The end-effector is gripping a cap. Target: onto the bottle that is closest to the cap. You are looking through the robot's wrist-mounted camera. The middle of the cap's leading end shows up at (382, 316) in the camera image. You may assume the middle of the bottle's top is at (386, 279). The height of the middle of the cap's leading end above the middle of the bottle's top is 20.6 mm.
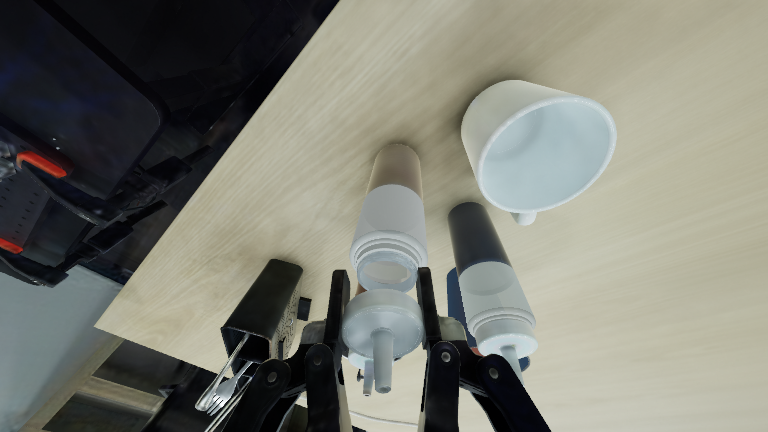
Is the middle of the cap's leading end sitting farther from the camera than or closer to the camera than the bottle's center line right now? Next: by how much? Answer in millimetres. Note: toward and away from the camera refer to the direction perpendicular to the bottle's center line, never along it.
Farther, 4.1 mm

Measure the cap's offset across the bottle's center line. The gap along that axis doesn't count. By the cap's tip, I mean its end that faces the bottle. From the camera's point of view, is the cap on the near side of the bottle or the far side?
The far side.

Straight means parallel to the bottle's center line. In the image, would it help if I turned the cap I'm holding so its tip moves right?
Yes

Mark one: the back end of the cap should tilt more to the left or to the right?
left

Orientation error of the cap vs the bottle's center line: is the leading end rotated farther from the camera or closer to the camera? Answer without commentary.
Farther

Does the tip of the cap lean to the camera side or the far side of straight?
It leans to the far side, by 10°.

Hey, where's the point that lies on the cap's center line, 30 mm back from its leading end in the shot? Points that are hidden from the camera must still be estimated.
(383, 380)

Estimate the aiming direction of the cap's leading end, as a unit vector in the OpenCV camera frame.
[-0.01, -0.47, 0.88]

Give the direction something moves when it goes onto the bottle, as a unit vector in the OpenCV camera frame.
[0.08, -0.61, 0.79]

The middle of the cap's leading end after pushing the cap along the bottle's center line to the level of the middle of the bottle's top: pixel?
(385, 283)
